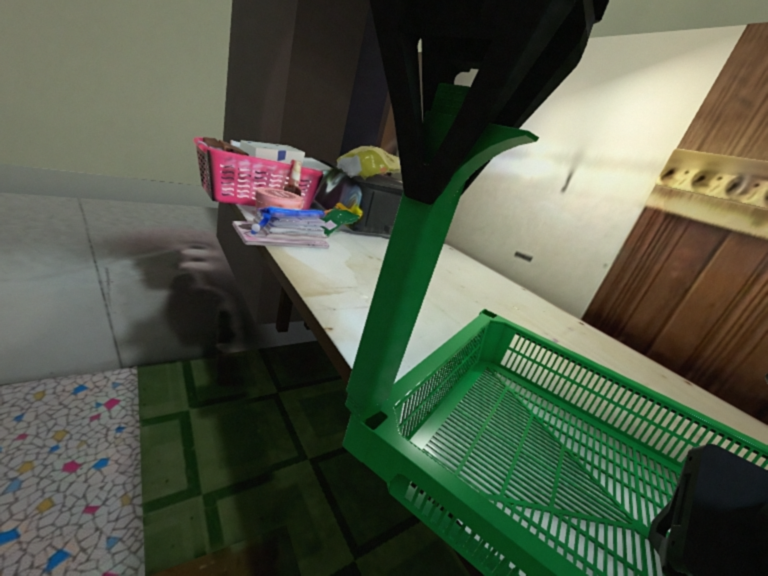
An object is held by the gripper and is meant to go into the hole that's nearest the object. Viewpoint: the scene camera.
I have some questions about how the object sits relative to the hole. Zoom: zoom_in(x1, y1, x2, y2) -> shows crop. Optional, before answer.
zoom_in(300, 310, 440, 450)
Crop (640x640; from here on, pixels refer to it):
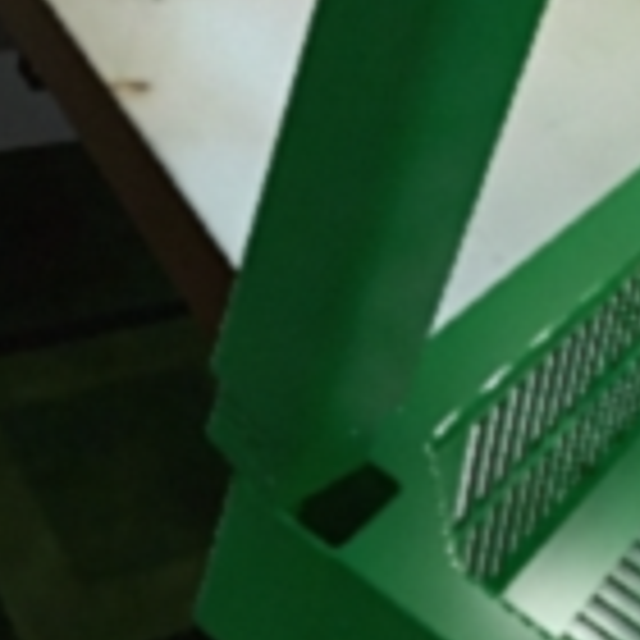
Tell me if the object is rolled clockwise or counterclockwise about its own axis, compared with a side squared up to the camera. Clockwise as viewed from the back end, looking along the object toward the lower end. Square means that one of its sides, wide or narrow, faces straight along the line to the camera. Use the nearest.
clockwise
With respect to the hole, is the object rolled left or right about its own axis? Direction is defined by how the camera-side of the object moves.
left
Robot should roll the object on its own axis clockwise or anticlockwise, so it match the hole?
anticlockwise
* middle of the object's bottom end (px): (283, 449)
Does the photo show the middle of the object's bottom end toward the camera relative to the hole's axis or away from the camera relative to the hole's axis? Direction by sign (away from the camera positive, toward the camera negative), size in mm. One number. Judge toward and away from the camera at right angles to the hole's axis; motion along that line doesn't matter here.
-2
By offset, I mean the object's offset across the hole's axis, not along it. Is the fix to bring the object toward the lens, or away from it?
Away from the lens, 2 mm.
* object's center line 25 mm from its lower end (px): (330, 300)
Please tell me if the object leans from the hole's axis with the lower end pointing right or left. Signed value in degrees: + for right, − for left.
0
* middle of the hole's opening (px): (324, 483)
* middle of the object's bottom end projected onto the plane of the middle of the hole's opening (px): (274, 476)
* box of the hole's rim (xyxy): [240, 420, 405, 552]
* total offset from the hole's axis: 7 mm
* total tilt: 0°
